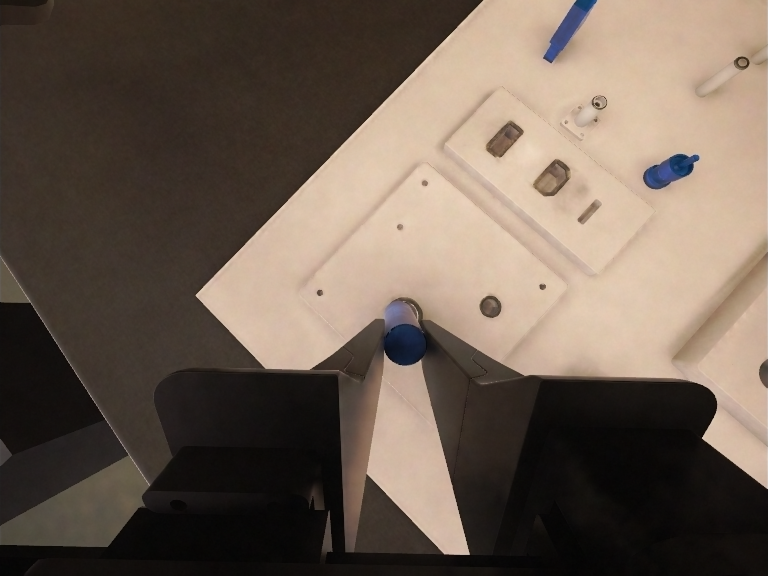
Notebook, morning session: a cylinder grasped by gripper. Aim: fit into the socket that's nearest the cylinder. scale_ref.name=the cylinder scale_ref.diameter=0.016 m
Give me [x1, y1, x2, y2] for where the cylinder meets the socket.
[350, 280, 450, 380]
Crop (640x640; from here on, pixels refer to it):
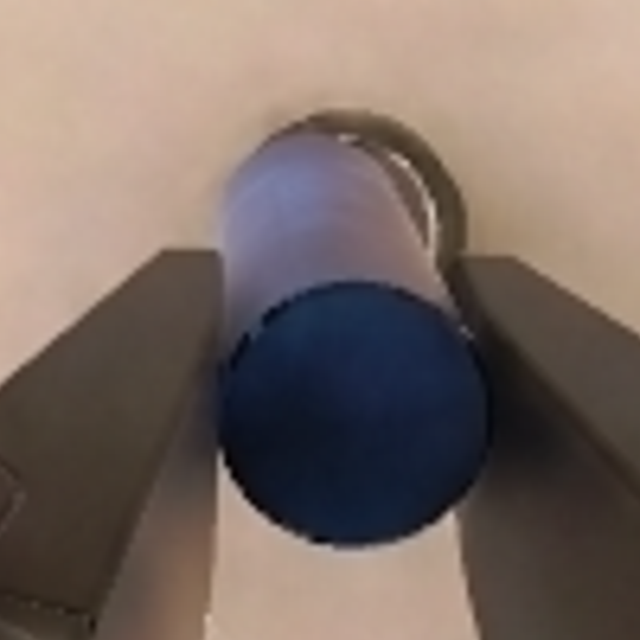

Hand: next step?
Swing the cylinder's back end 2.5° left and 11.9° up in the image, pivoting on its leading end. Shift the cylinder 3.0 mm right and 0.9 mm down in the image. Then push it straight in.
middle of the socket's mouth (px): [341, 232]
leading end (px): [308, 223]
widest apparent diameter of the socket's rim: 193 px
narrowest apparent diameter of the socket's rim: 189 px
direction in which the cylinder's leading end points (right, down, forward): [0.00, -0.13, 0.99]
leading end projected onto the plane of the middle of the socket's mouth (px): [308, 222]
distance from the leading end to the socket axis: 3.1 mm
